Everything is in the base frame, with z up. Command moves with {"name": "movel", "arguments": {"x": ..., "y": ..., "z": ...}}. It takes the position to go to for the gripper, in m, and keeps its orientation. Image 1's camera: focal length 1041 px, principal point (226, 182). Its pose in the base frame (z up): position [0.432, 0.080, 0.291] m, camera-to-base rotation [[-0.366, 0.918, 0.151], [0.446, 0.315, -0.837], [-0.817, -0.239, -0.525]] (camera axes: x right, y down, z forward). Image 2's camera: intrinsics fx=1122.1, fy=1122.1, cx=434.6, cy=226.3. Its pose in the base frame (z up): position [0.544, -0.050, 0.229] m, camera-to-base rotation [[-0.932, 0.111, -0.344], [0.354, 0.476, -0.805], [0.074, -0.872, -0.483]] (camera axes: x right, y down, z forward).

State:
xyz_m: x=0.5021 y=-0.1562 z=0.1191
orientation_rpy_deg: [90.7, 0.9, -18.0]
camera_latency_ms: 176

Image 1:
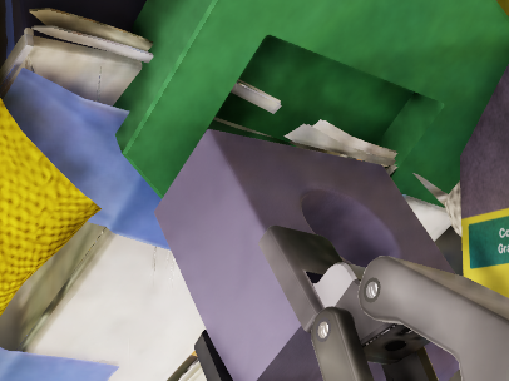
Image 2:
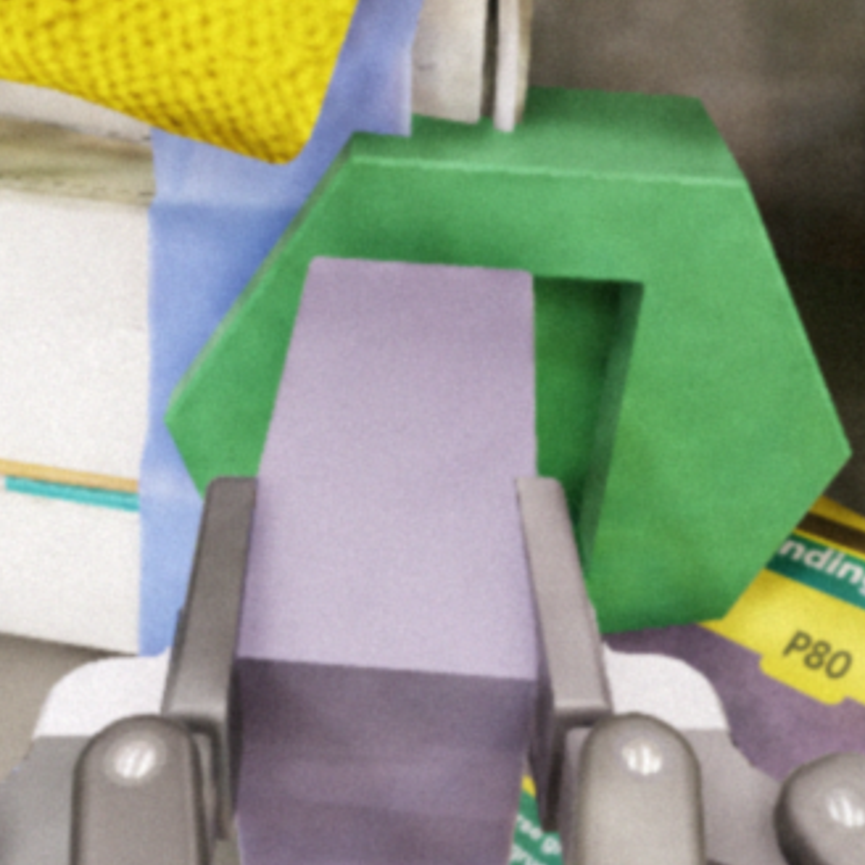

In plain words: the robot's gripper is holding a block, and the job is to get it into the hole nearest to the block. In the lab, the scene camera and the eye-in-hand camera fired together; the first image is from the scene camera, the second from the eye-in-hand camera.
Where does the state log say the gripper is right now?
x=0.5021 y=-0.1562 z=0.1191

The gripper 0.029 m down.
{"name": "movel", "arguments": {"x": 0.5021, "y": -0.1562, "z": 0.0901}}

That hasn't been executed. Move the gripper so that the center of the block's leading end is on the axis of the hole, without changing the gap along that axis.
{"name": "movel", "arguments": {"x": 0.4820, "y": -0.1489, "z": 0.1016}}
